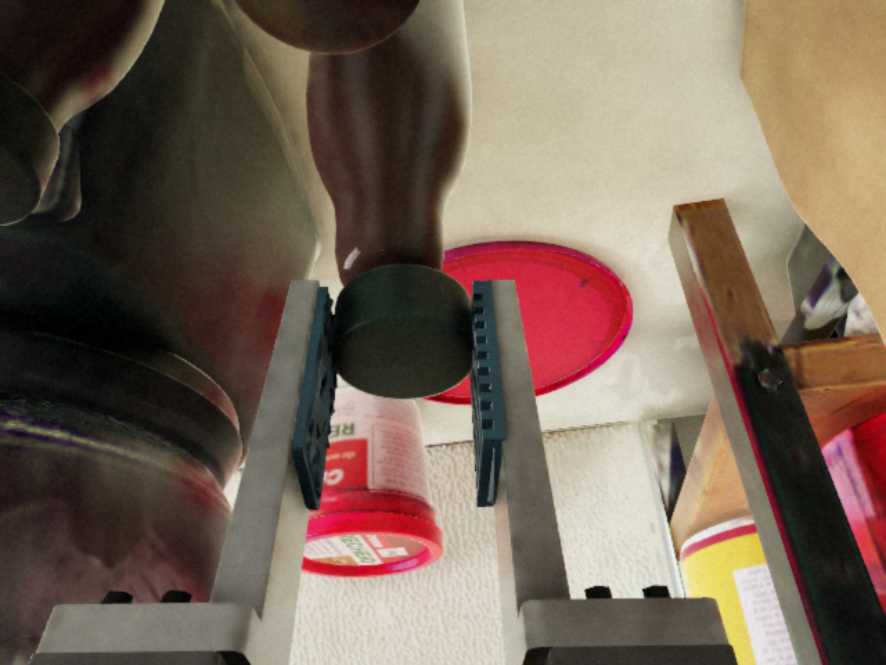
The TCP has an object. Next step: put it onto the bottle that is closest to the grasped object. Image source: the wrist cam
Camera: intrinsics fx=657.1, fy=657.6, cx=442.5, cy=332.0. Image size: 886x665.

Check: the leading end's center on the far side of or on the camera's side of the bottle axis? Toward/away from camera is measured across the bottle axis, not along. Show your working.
Leading end at (404, 310), bottle at (390, 282)
Gap along the axis ≈ 10.6 mm
Pushed straight on, it lands at (403, 273)
Its miss has a component of 8.9 px towards the camera
Scale that way ≈ 2.57 px/mm
Offset = 8.9 / 2.57 = 3.5 mm
=> Camera's side
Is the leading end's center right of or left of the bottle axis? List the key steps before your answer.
Leading end at (404, 310), bottle at (390, 282)
Gap along the axis ≈ 10.6 mm
Pushed straight on, it lands at (403, 273)
Its miss has a component of 13.4 px right
Scale that way ≈ 4.14 px/mm
Offset = 13.4 / 4.14 = 3.2 mm
=> Right
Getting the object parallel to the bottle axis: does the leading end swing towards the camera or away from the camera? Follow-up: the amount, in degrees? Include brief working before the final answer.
If it were straight, the object would be seen about 55° from end-on
It's seen about 50° from end-on
Its back end leans 55 - 50 = 5° towards the camera, so its leading end points away from the camera
=> Towards, 5°
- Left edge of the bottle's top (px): (346, 282)
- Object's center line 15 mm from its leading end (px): (404, 363)
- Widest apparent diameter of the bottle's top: 87 px
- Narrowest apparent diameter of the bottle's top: 53 px
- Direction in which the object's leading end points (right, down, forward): [-0.04, -0.79, 0.61]
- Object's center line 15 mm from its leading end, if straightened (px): (404, 366)
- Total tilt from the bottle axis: 4°
